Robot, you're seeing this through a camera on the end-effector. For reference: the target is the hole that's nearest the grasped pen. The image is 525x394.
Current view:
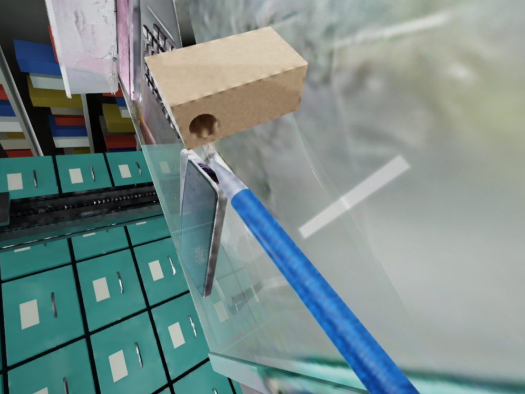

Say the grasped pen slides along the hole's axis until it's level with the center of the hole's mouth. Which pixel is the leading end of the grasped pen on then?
x=190, y=122
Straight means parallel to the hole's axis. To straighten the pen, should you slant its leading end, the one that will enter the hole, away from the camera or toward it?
toward
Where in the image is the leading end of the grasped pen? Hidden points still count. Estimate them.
x=211, y=159
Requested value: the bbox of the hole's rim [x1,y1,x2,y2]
[189, 113, 217, 138]
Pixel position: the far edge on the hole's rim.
x=208, y=136
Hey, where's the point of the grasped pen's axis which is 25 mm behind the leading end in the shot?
x=246, y=204
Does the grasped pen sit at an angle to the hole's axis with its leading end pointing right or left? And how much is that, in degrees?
6.8 degrees left
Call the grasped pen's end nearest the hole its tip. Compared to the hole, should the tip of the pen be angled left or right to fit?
Right.
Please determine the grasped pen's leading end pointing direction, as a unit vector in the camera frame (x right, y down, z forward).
[-0.58, -0.67, 0.46]
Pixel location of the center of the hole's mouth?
x=203, y=126
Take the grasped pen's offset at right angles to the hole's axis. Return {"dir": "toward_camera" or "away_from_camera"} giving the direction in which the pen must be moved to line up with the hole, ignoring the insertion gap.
{"dir": "away_from_camera"}
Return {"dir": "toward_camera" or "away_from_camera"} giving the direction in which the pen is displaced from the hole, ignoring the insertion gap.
{"dir": "toward_camera"}
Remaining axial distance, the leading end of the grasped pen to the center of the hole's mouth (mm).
21.5 mm
